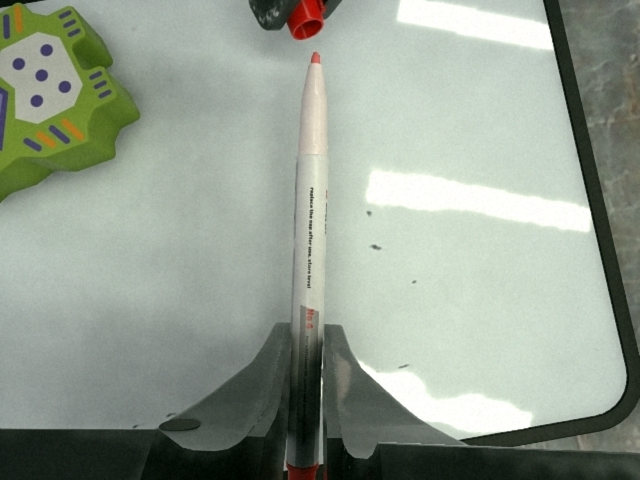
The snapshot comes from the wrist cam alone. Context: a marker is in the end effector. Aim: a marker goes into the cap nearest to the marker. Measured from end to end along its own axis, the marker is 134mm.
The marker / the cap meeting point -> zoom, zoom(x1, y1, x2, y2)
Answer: zoom(250, 0, 420, 170)
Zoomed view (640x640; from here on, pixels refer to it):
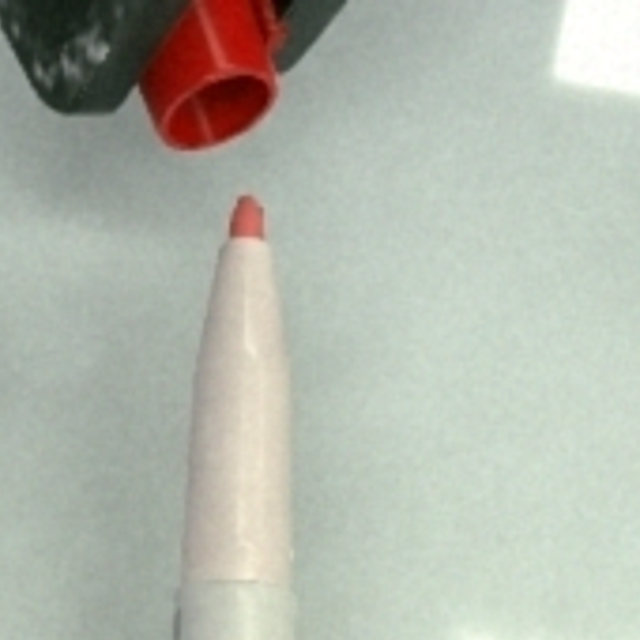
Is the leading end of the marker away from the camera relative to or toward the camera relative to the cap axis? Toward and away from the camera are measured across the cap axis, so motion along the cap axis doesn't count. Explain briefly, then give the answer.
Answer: Leading end at (248, 196), cap at (218, 111)
Gap along the axis ≈ 5.6 mm
Pushed straight in, it lands at (224, 135)
Its miss has a component of 24.0 px away from the camera
Scale that way ≈ 6.22 px/mm
Offset = 24.0 / 6.22 = 3.9 mm
Answer: away
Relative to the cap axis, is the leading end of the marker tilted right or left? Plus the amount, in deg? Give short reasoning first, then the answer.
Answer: Leading end at (248, 196)
30 mm back along its center line: (236, 559)
If it were straight, that would be at (377, 531)
The difference has a component of 141.2 px left
At about 12.3 px/mm, that's 141.2 / 12.3 = 11.5 mm
Its rear end leans asin(11.5 / 30) = 23° that way, so its leading end points right
Answer: right, 23°
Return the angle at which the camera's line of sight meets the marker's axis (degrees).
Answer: 66°
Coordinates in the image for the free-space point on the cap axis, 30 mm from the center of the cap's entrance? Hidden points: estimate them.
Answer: (350, 454)
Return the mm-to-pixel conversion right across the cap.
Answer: 12.6
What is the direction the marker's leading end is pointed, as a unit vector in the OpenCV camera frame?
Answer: [0.03, -1.00, 0.01]
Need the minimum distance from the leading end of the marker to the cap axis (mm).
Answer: 3.9 mm
